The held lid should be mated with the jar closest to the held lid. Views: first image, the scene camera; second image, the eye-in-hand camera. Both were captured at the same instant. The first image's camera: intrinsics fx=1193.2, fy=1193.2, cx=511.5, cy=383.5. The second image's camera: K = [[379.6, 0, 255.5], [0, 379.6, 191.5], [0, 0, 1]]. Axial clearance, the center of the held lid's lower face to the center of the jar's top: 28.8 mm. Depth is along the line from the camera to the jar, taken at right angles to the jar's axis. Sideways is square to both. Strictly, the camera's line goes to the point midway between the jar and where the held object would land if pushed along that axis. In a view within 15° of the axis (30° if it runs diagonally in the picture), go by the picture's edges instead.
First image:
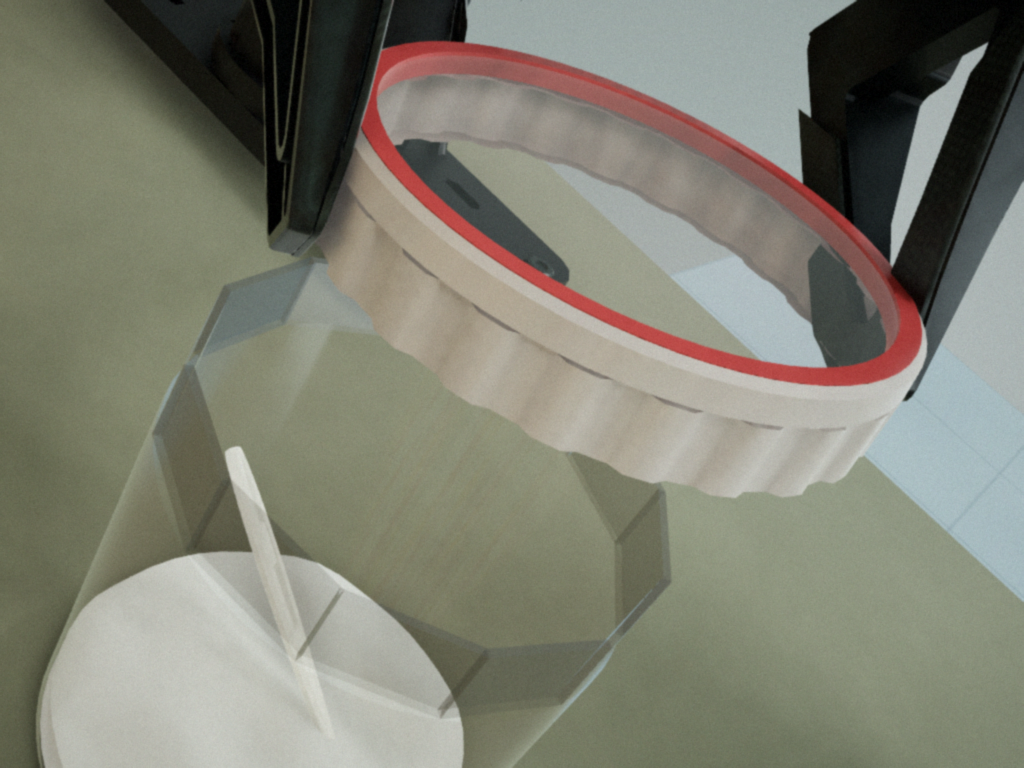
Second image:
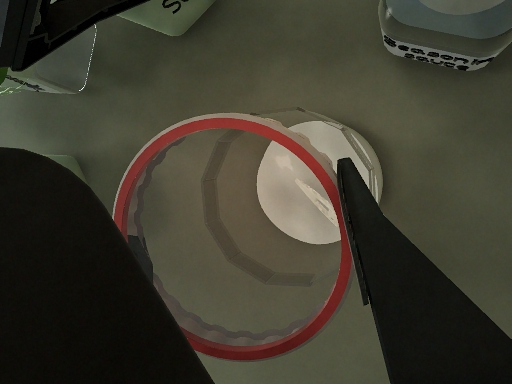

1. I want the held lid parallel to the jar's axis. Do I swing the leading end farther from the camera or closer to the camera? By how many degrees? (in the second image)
closer, 5°

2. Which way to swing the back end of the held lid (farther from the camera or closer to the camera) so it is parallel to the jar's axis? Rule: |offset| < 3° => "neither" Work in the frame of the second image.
farther

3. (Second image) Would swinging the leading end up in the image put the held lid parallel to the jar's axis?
no

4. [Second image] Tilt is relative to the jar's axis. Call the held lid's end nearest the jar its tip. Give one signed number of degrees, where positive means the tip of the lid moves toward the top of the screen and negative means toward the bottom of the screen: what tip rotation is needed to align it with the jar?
-5

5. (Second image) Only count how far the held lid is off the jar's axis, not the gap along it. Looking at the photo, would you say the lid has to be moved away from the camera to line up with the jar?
No

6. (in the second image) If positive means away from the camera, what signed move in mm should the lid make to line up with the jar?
-11 mm

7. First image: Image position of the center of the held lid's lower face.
(597, 286)

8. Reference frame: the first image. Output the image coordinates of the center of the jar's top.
(448, 434)

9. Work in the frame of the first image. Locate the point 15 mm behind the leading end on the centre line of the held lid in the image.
(642, 197)

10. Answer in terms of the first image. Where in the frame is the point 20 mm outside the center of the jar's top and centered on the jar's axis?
(511, 337)

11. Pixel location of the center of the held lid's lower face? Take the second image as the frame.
(237, 232)

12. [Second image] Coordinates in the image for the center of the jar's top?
(280, 199)

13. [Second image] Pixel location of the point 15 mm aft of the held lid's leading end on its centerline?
(224, 243)

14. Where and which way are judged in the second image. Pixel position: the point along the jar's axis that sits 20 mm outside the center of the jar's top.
(265, 206)

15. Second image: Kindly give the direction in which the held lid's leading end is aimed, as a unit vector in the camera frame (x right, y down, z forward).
[0.25, -0.16, 0.96]

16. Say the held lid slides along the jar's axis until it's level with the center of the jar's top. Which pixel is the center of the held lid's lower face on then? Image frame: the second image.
(263, 218)

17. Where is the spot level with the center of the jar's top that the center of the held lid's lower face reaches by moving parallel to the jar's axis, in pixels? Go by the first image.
(502, 424)
